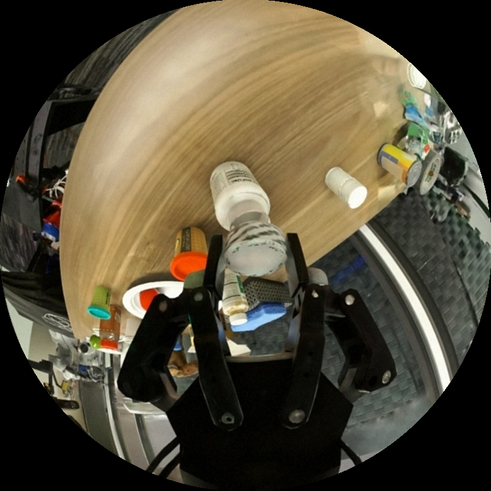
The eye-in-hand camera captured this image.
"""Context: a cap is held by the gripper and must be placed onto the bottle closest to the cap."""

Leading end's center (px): (255, 240)
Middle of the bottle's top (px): (250, 227)
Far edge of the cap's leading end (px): (261, 257)
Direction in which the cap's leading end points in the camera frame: [0.01, -0.76, 0.65]
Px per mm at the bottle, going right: 1.4
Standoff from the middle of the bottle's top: 14.3 mm
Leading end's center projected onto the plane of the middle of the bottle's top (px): (249, 227)
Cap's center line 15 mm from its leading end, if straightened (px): (262, 257)
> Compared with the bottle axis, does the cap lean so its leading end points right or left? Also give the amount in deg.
Right, 14.4 deg
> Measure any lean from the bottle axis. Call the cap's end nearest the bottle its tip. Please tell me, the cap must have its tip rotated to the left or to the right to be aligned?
To the left.
